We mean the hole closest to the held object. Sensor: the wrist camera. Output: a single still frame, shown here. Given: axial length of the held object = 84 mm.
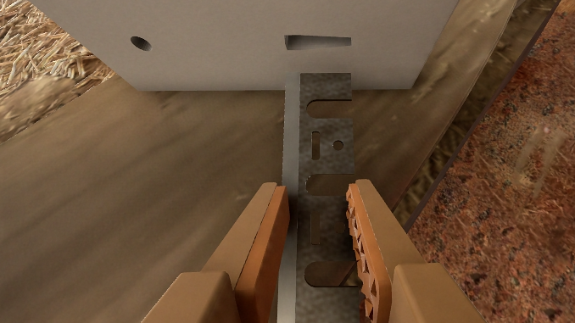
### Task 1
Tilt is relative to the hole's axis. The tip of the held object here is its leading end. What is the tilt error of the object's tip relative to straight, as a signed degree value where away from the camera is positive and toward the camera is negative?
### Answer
-10°
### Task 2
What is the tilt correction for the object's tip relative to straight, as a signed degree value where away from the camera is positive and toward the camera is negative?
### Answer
+10°
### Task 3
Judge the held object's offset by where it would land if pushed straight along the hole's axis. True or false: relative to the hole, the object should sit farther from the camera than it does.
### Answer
True
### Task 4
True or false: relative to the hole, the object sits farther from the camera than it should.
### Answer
False
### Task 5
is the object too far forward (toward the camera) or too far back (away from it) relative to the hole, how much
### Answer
too far forward, 4 mm
